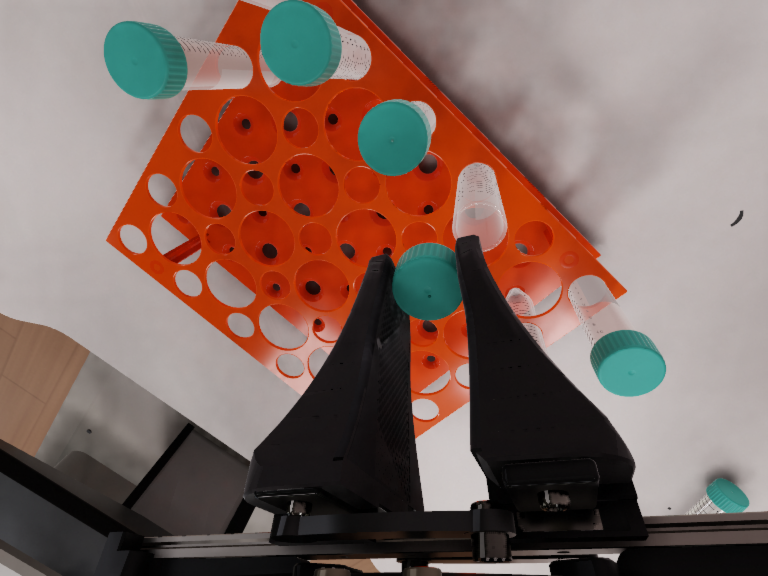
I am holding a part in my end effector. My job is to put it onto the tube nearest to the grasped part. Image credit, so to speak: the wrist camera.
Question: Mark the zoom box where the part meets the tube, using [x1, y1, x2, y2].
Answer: [350, 130, 560, 340]
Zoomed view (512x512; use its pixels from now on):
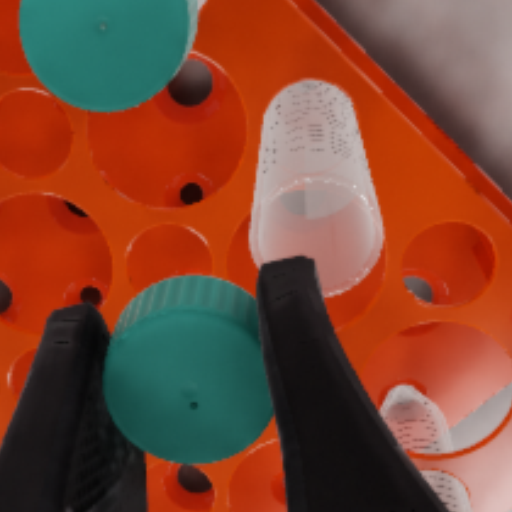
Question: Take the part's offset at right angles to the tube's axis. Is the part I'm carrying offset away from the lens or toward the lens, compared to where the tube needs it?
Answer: It's offset away from the lens.
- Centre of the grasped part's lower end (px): (195, 353)
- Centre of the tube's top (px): (315, 237)
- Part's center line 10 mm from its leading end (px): (189, 388)
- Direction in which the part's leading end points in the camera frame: [0.16, -0.44, 0.88]
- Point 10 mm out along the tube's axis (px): (317, 262)
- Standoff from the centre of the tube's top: 0.9 cm
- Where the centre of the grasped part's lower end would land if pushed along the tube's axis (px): (200, 325)
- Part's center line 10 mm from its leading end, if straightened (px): (188, 387)
